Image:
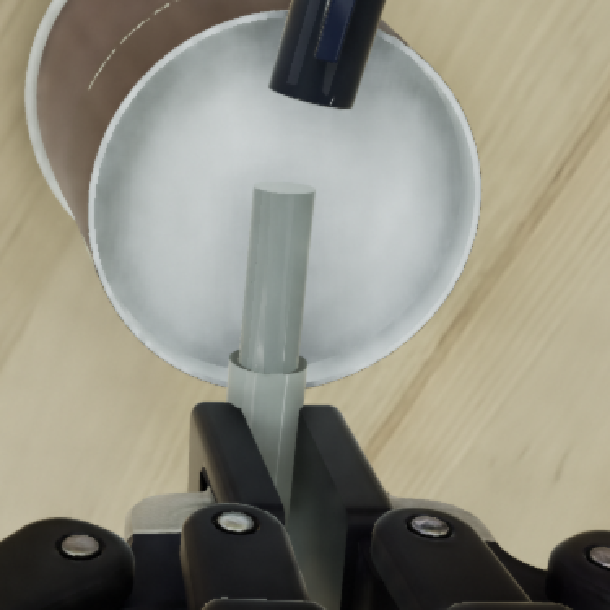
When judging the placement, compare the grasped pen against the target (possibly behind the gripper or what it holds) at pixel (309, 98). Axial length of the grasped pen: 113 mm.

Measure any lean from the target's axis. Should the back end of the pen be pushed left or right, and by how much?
Left, 10.8°
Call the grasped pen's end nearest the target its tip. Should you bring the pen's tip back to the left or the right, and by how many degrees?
The right, 10.8°
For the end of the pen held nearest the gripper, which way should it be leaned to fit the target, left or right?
left
